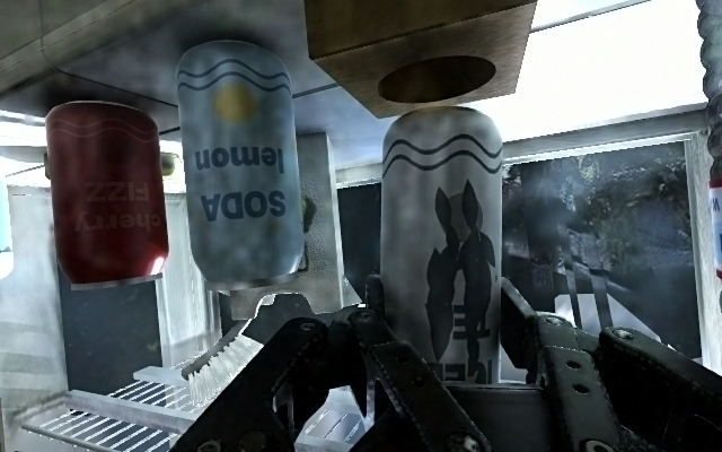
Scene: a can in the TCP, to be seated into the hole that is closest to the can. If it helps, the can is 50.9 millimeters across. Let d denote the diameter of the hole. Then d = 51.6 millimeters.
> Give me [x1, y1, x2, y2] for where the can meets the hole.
[272, 2, 722, 452]
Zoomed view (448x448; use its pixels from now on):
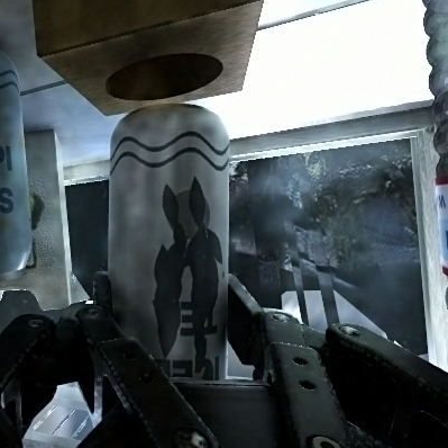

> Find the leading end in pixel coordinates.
(168, 118)

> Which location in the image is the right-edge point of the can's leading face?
(216, 115)

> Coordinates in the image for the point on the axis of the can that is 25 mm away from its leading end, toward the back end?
(167, 174)

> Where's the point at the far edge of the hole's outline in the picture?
(163, 98)

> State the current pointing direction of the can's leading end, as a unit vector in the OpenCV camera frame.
[0.02, -1.00, 0.03]

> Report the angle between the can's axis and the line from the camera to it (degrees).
72

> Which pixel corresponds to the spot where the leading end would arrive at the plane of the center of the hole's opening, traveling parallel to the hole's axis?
(164, 79)

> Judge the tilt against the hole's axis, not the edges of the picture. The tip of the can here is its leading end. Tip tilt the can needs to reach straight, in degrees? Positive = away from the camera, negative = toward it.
-3°

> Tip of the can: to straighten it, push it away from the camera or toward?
Toward

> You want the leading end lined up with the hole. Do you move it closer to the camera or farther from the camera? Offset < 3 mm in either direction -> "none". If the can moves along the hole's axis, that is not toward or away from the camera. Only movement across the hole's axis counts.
none
